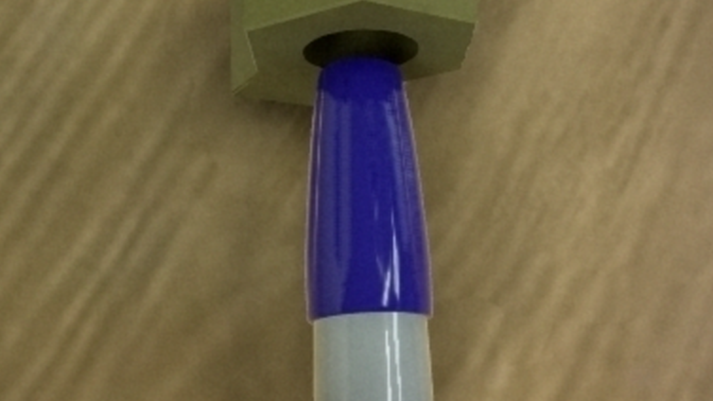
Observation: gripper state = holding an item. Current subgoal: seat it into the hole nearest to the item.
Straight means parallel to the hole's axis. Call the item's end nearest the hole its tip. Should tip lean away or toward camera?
toward

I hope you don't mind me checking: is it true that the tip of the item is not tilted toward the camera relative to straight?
Yes

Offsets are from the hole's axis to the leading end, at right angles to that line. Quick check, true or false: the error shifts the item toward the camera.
False

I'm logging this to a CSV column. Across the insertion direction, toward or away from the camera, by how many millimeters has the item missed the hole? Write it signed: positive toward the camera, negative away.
-4.2
